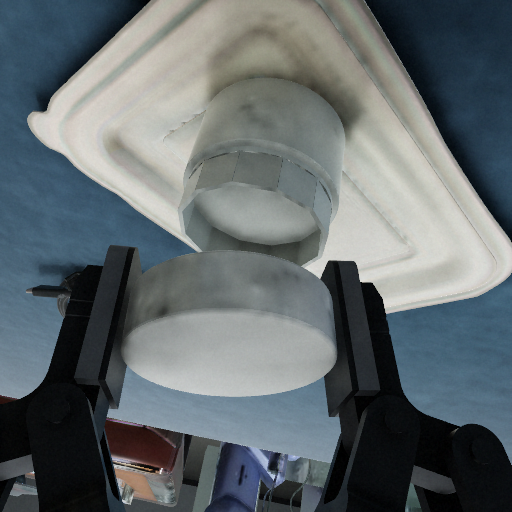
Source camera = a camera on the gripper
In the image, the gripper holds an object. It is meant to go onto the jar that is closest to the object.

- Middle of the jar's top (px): (251, 234)
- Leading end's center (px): (231, 306)
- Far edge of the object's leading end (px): (224, 347)
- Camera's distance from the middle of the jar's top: 14.7 cm
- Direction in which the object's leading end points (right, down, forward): [0.01, -0.82, 0.57]
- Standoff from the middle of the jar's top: 28.2 mm
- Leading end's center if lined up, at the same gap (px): (234, 315)
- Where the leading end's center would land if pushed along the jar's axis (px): (250, 224)
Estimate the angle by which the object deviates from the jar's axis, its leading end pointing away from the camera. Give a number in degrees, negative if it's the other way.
3
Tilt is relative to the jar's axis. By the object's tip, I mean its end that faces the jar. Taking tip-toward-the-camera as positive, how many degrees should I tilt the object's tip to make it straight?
3 degrees
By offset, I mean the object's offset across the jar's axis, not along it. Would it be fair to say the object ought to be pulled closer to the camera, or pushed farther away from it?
pushed
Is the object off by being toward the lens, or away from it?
Toward the lens, 5.2 mm.
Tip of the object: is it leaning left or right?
Left.
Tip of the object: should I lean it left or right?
Right.
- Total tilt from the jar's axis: 10°
